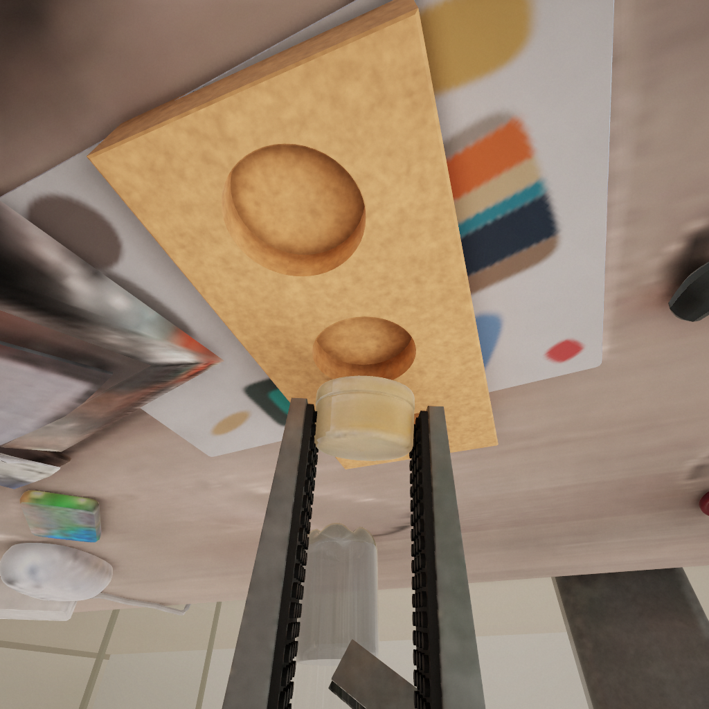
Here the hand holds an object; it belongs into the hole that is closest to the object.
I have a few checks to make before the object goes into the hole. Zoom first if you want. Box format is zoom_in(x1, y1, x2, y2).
zoom_in(230, 280, 440, 490)
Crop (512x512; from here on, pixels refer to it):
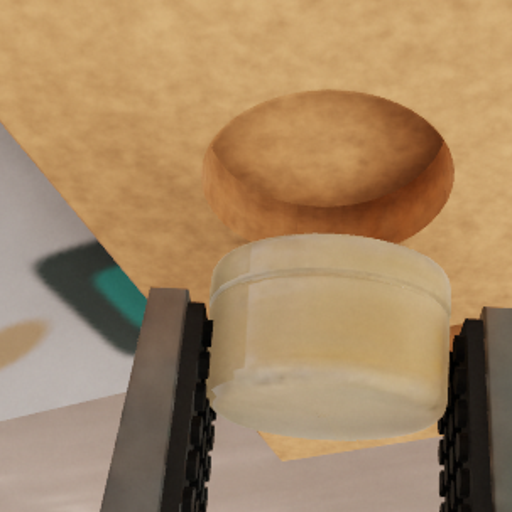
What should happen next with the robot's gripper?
Tilt the object's rear end 3° to the right and 14° nearer to the camera, pivoting on its leading end. Then push it straight in.
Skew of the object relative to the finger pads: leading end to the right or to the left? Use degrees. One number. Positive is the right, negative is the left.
0
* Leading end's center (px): [330, 281]
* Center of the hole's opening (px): [327, 182]
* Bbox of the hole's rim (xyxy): [201, 89, 453, 258]
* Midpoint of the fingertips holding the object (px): [331, 353]
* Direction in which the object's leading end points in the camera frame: [0.05, -0.88, 0.47]
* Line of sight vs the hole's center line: 48°
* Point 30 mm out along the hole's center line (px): [330, 371]
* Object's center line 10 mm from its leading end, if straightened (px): [331, 348]
